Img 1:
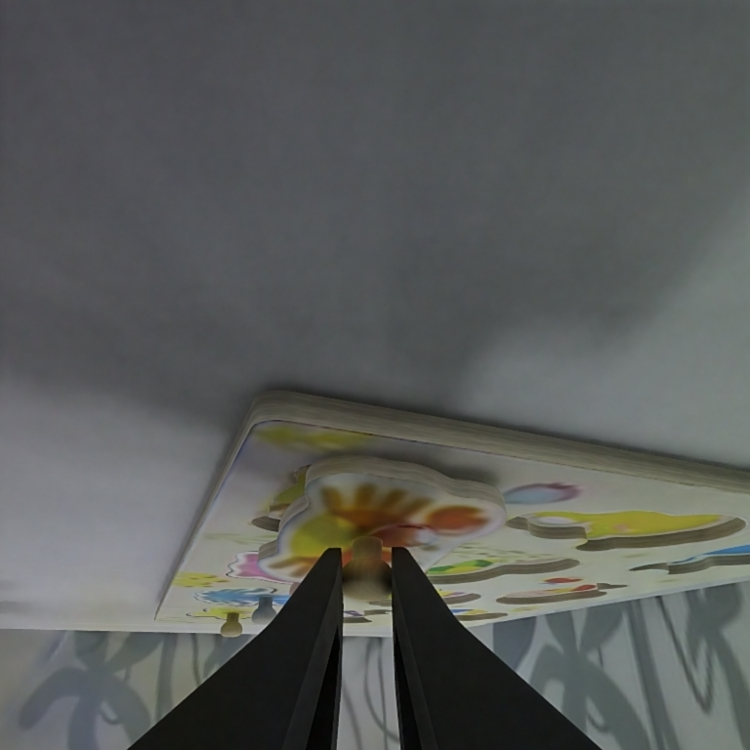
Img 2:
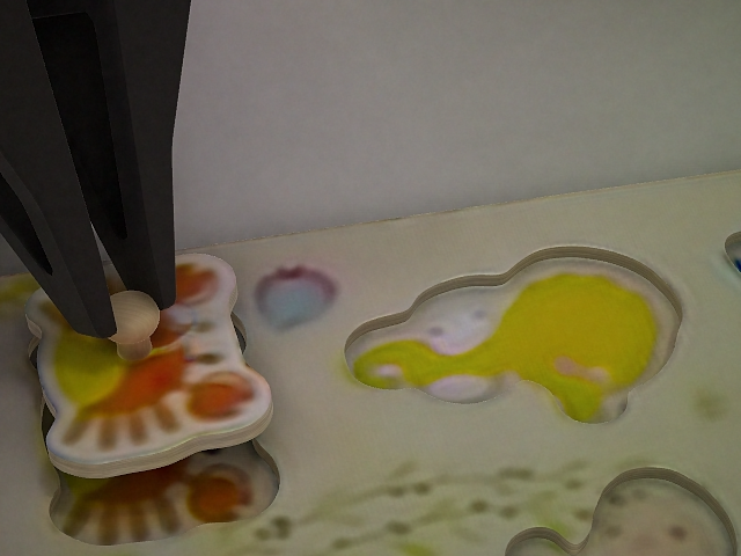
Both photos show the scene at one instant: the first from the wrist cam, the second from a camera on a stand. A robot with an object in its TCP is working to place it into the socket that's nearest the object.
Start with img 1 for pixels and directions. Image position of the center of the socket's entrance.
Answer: (360, 509)

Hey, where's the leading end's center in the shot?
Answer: (373, 529)

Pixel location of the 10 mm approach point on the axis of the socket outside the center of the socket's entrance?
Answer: (359, 551)

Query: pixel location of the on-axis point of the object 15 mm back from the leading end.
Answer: (372, 597)

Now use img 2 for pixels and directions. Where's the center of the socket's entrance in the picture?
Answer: (152, 414)

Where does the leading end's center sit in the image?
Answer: (147, 365)

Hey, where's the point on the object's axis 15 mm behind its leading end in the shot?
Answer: (136, 306)

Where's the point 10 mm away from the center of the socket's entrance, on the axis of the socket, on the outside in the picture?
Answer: (150, 382)

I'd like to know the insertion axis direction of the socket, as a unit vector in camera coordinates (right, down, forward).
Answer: [-0.05, 0.68, 0.74]

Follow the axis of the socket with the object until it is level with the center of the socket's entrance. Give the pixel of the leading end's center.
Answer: (148, 386)

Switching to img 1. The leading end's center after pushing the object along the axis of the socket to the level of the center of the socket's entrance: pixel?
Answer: (372, 500)

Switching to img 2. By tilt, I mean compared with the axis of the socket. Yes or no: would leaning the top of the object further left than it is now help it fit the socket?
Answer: no

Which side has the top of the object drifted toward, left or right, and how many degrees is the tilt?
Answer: Left, 6°

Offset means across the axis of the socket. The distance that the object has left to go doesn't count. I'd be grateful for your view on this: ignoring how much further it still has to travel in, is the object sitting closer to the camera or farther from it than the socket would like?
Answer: farther

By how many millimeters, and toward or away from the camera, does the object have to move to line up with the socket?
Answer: 7.2 mm toward the camera.

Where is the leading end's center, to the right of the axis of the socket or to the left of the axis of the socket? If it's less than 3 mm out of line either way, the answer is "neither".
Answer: neither

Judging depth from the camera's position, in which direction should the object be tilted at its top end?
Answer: Toward the camera's position

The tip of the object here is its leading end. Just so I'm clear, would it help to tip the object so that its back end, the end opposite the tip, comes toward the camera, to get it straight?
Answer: Yes

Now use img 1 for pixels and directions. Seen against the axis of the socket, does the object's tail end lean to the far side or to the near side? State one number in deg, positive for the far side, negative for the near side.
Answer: -11

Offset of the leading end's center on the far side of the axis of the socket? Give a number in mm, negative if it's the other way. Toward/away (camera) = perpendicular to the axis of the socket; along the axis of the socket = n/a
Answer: -6.6
